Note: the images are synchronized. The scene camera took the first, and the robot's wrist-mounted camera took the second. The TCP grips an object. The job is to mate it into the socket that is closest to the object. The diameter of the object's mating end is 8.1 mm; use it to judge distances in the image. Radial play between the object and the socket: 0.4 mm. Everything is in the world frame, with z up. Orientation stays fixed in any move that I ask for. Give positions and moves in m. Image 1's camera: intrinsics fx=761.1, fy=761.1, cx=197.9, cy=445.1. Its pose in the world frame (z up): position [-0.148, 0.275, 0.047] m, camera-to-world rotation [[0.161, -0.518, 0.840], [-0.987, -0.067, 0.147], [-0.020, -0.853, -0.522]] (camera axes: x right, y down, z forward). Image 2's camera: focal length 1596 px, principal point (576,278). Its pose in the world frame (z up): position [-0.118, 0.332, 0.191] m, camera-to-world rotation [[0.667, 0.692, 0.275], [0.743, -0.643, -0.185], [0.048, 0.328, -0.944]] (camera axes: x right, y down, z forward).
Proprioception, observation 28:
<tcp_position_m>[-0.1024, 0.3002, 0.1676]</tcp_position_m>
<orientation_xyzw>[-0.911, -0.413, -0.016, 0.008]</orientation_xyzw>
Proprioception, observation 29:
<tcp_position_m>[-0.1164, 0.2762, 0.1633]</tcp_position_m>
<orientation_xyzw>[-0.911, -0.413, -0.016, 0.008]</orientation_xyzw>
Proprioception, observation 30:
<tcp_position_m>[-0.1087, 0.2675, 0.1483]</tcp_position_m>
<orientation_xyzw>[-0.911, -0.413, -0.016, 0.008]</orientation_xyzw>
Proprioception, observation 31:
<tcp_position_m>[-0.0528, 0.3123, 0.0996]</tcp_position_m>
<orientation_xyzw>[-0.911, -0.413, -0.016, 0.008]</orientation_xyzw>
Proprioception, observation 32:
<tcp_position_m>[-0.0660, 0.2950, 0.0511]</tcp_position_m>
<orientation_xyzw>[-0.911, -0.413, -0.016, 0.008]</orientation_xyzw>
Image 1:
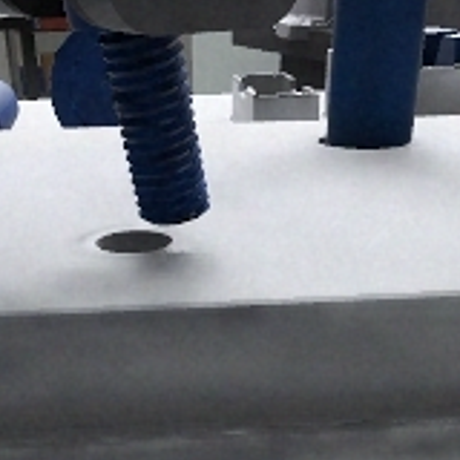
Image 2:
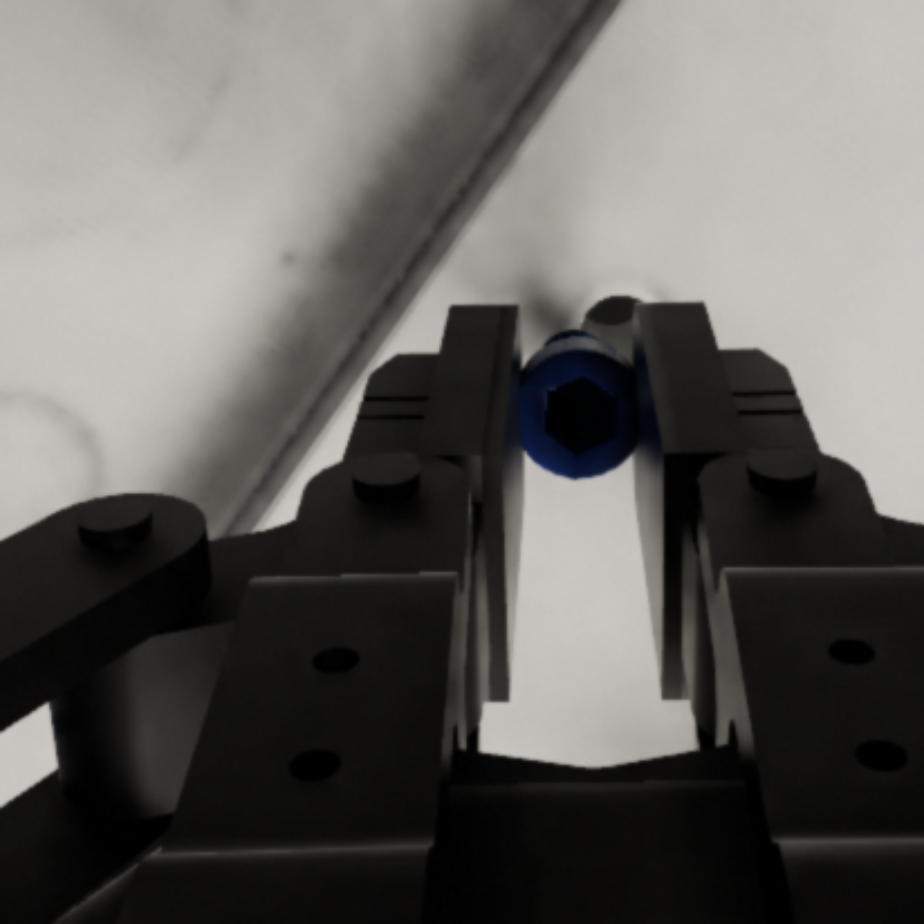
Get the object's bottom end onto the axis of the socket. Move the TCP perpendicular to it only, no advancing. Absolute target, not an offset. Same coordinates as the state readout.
[-0.0639, 0.3006, 0.0511]
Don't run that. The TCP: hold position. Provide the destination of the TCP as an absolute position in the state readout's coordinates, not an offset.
[-0.0660, 0.2950, 0.0511]
